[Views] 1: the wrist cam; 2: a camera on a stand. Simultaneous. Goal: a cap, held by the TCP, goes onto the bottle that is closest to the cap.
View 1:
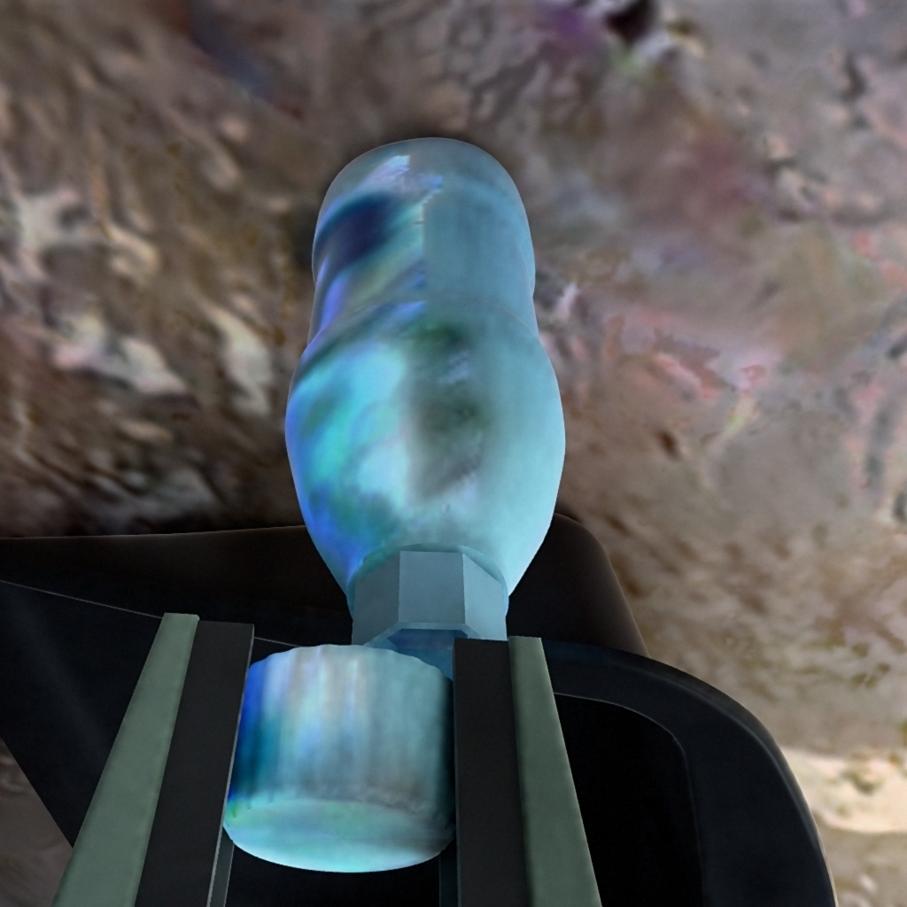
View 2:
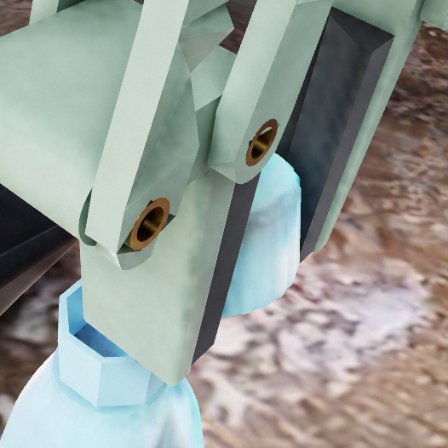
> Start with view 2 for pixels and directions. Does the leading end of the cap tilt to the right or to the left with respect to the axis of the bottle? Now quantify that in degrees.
right, 13°
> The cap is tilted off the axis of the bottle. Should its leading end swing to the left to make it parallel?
yes
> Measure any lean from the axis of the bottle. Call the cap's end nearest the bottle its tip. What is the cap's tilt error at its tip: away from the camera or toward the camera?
The tip is off by 8° toward the camera.
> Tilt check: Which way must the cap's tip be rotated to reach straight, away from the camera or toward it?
The tip must be rotated 8° away from the camera.
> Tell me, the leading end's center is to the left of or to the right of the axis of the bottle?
right
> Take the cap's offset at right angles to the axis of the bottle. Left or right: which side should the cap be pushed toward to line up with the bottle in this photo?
left
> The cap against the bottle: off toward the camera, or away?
away
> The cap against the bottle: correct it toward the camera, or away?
toward the camera
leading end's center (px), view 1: (348, 697)
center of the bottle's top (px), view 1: (428, 677)
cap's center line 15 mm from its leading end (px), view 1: (340, 802)
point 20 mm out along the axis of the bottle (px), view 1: (428, 783)
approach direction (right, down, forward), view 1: [-0.02, -0.61, 0.80]
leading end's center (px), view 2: (216, 264)
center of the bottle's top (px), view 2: (120, 313)
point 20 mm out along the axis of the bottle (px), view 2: (130, 246)
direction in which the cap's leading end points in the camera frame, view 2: [0.07, 0.78, 0.63]
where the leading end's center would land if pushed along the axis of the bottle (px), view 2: (202, 313)
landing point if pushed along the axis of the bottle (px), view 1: (354, 618)
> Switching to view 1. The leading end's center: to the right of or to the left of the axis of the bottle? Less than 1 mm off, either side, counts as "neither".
left
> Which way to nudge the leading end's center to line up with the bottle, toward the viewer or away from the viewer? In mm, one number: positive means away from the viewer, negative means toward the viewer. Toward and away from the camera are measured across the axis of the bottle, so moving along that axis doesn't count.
12.9
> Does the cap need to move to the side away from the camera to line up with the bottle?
Yes
